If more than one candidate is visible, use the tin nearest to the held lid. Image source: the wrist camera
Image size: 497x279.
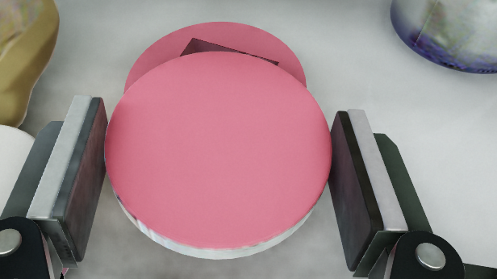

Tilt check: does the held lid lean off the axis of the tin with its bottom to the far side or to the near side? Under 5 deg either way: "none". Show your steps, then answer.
If it were straight, the held lid would be seen about 31° from end-on
It's seen about 29° from end-on
Its top leans 31 - 29 = 2° to the near side, so its bottom points to the far side
Final answer: none

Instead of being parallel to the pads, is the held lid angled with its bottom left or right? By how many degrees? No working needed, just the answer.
1 deg right

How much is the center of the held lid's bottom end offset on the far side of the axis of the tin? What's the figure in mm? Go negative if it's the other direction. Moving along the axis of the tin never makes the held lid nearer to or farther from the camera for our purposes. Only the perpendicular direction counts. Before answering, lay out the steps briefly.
Bottom at (218, 147), tin at (214, 83)
Gap along the axis ≈ 5.5 mm
Pushed straight on, it lands at (219, 156)
Its miss has a component of 72.8 px to the near side
Scale that way ≈ 2.43 px/mm
Offset = 72.8 / 2.43 = 30.0 mm
Final answer: -30.0

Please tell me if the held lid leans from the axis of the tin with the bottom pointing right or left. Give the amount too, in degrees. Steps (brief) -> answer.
Bottom at (218, 147)
10 mm back along its center line: (218, 129)
If it were straight, that would be at (215, 129)
The difference has a component of 3.0 px right
At about 3.54 px/mm, that's 3.0 / 3.54 = 0.8 mm
Its top leans asin(0.8 / 10) = 5° that way, so its bottom points left
Final answer: 5 deg left

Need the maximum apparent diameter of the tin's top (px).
184

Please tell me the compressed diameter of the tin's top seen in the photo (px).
142

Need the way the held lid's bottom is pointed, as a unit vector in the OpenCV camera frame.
[-0.02, 0.58, 0.81]
